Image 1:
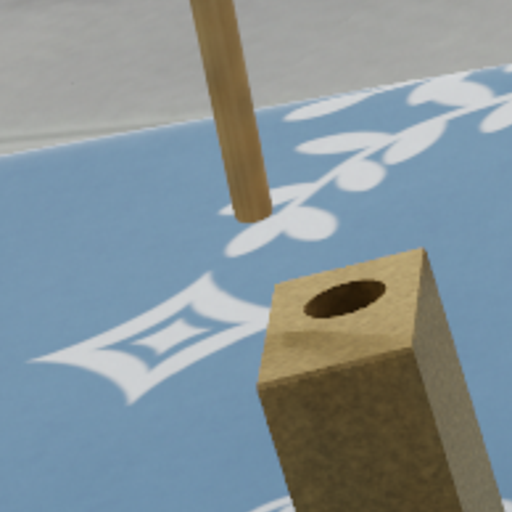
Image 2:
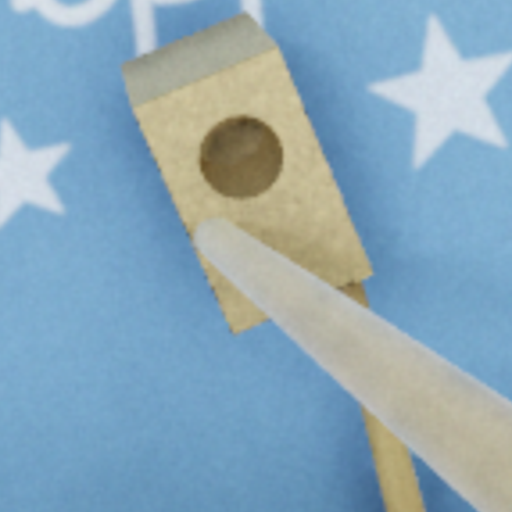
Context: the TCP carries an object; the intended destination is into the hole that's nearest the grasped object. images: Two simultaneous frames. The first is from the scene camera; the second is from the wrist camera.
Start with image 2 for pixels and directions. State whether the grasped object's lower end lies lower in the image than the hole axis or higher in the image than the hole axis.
lower

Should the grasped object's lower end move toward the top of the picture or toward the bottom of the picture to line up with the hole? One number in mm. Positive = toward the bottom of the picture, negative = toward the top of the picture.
-6

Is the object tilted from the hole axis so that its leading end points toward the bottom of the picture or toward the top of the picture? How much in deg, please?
6 deg down

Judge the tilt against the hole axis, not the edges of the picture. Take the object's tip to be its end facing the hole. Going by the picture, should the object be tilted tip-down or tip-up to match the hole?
tip-up

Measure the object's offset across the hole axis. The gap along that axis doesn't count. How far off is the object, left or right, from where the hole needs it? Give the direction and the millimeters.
4 mm left

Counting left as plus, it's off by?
4 mm

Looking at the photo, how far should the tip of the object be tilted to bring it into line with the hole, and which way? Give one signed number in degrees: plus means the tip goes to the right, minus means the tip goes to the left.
3°

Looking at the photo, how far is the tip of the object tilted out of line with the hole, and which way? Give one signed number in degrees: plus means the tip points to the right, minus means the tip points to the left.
-3°
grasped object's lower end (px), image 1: [254, 218]
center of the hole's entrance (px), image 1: [344, 298]
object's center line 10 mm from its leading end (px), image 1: [237, 128]
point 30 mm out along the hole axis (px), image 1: [265, 42]
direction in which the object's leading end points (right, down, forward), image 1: [0.18, 0.94, 0.29]
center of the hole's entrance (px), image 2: [241, 157]
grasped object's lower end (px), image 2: [214, 237]
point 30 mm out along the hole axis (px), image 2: [268, 209]
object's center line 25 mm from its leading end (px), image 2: [249, 264]
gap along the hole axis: 13 mm
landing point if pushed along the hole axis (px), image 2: [205, 213]
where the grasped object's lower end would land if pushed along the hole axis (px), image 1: [288, 327]
